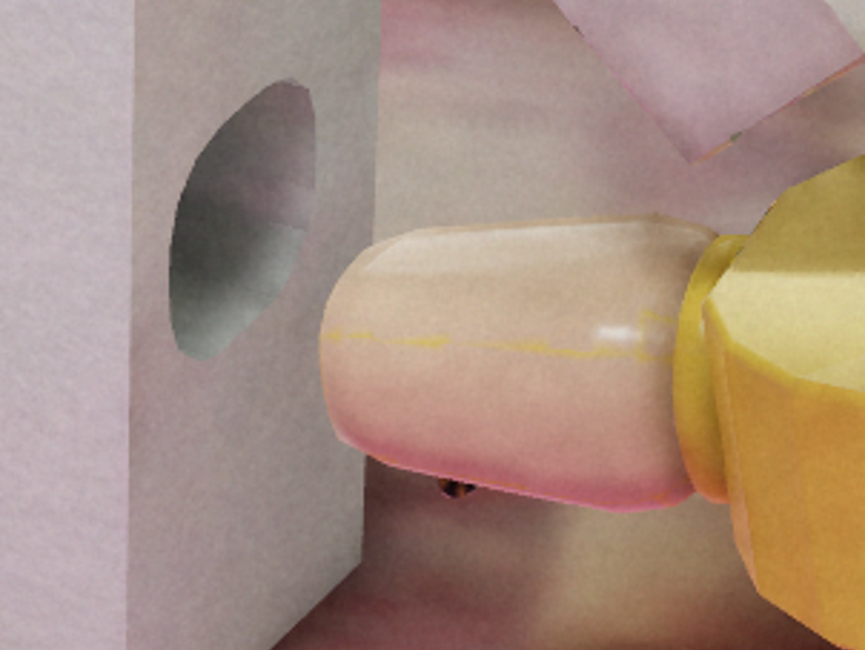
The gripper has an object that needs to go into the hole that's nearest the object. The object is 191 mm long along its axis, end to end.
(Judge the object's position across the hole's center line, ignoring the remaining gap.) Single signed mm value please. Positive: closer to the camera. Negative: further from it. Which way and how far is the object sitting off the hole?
7
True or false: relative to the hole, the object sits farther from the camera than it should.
False
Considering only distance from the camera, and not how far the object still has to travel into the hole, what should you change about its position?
Move it farther from the camera
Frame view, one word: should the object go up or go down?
up
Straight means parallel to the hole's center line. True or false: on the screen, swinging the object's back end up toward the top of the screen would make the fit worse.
True
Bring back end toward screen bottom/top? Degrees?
Toward screen bottom, 12°
